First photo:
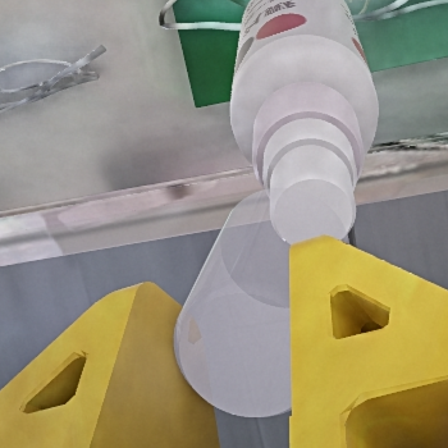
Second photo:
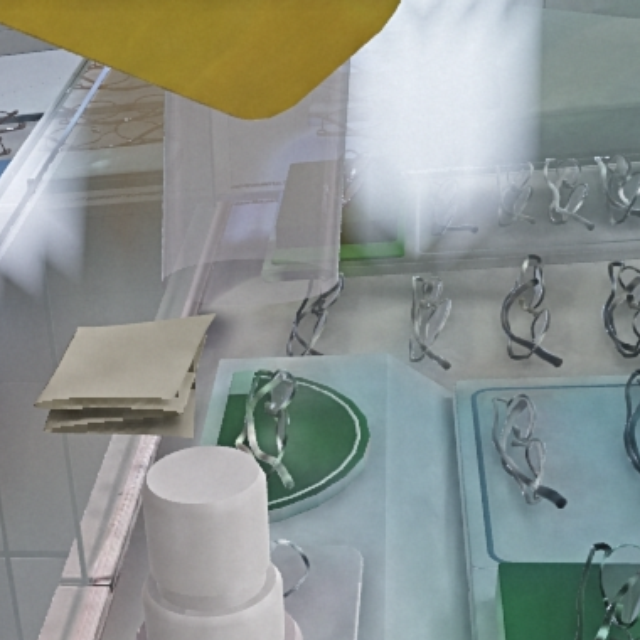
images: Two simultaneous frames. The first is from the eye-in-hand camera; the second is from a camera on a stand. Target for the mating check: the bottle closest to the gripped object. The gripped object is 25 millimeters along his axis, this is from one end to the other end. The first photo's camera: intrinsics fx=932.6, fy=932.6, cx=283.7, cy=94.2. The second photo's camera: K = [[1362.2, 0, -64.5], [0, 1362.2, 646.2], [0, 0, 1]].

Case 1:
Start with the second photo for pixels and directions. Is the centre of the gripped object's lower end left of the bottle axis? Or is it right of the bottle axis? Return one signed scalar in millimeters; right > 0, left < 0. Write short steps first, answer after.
Leading end at (248,280), bottle at (202,472)
Gap along the axis ≈ 19.2 mm
Pushed straight on, it lands at (256,457)
Its miss has a component of 55.0 px right
Scale that way ≈ 9.92 px/mm
Offset = 55.0 / 9.92 = 5.5 mm
Answer: 5.5
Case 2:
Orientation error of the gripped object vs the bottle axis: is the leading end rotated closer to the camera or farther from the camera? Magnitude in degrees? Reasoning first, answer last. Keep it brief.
If it were straight, the gripped object would be seen about 68° from end-on
It's seen about 75° from end-on
Its back end leans 75 - 68 = 7° farther from the camera, so its leading end points closer to the camera
Answer: closer, 7°
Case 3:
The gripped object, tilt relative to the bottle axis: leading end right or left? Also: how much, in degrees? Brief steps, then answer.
Leading end at (248,280)
10 mm back along its center line: (252,172)
If it were straight, that would be at (243,176)
The difference has a component of 9.5 px right
At about 11.28 px/mm, that's 9.5 / 11.28 = 0.8 mm
Its back end leans asin(0.8 / 10) = 5° that way, so its leading end points left
Answer: left, 5°
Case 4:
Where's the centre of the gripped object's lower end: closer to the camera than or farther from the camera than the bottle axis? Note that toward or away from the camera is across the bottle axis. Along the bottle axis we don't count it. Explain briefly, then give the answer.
The second photo: leading end at (248,280), bottle at (202,472)
The first photo: leading end at (284,248), bottle at (312,215)
Let g be the gap along the axis, d the offset away from the second photo's camera, and s the offset to the right in the second photo
s ≈ 5.5 mm
In the second photo it looks 17.7 mm out along the axis: 0.87 g + 0.5 d - 0.01 s = 17.7
In the first photo it looks -3.7 mm across the axis (right is positive): -0.96 d - 0.27 s = -3.7
Solving: g = 19.1 mm, d = 2.3 mm
Answer: farther
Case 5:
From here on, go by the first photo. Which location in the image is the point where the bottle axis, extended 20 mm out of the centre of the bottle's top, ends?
(316,284)
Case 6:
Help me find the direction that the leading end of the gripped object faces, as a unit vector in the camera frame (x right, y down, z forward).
[0.15, -0.27, 0.95]
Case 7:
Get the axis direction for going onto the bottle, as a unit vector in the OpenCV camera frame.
[0.01, -0.31, 0.95]
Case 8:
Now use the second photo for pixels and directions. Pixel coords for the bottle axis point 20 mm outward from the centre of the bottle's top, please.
(189,288)
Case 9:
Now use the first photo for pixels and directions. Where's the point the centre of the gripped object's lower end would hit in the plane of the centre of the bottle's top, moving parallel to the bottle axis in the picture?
(285,186)
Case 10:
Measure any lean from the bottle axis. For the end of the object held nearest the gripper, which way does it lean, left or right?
left
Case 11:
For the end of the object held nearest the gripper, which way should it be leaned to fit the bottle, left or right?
right
